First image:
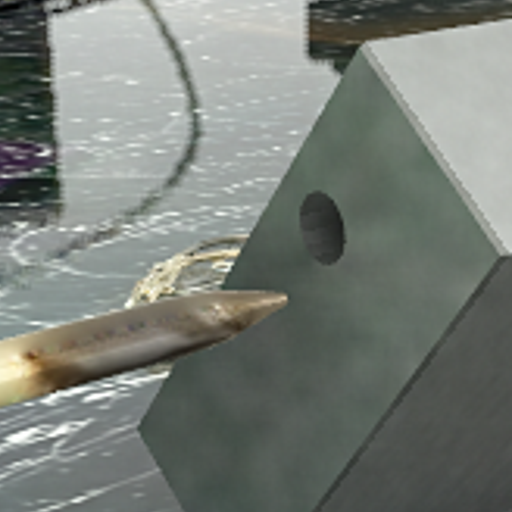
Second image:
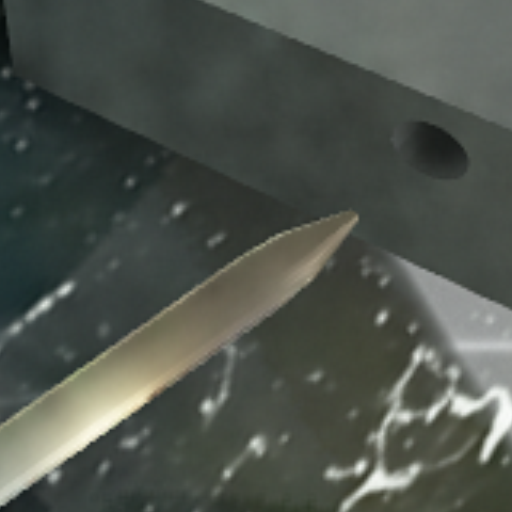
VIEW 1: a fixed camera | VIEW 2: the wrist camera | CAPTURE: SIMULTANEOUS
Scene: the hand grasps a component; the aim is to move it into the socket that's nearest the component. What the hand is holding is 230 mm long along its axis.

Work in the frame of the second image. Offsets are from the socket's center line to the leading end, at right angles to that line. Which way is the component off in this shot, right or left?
It's off to the left.
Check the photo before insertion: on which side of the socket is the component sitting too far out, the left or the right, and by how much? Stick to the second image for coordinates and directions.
The left, 1 mm
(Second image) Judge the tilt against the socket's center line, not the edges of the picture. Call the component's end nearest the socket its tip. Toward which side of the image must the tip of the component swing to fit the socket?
Left
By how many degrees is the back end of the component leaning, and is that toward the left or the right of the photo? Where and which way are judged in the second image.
12°, toward the left.
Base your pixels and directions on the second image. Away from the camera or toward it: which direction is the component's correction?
Toward the camera.
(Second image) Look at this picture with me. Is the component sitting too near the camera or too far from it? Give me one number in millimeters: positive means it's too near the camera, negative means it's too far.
-5 mm
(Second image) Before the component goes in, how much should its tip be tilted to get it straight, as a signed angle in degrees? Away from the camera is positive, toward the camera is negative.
-2°
